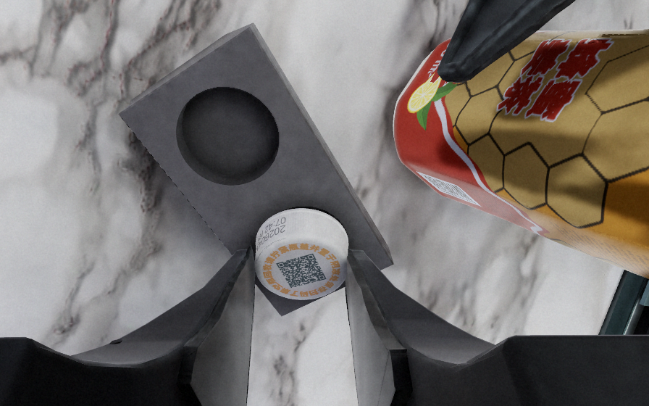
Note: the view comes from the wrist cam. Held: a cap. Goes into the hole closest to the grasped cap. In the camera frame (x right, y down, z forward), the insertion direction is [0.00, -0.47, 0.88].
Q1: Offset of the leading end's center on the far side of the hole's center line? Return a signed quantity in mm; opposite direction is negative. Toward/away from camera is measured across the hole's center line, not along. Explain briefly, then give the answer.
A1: Leading end at (302, 243), hole at (303, 246)
Gap along the axis ≈ 4.5 mm
Pushed straight in, it lands at (302, 236)
Its miss has a component of 10.0 px toward the camera
Scale that way ≈ 2.46 px/mm
Offset = 10.0 / 2.46 = 4.1 mm
=> -4.1
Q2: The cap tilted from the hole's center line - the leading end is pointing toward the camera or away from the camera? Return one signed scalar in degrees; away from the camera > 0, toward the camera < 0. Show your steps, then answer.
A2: If it were straight, the cap would be seen about 33° from end-on
It's seen about 44° from end-on
Its tail end leans 44 - 33 = 11° away from the camera, so its leading end points toward the camera
=> -11
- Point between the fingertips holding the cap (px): (301, 244)
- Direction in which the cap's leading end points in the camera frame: [0.01, -0.63, 0.78]
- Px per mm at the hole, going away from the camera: 2.4
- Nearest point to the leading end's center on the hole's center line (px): (303, 253)
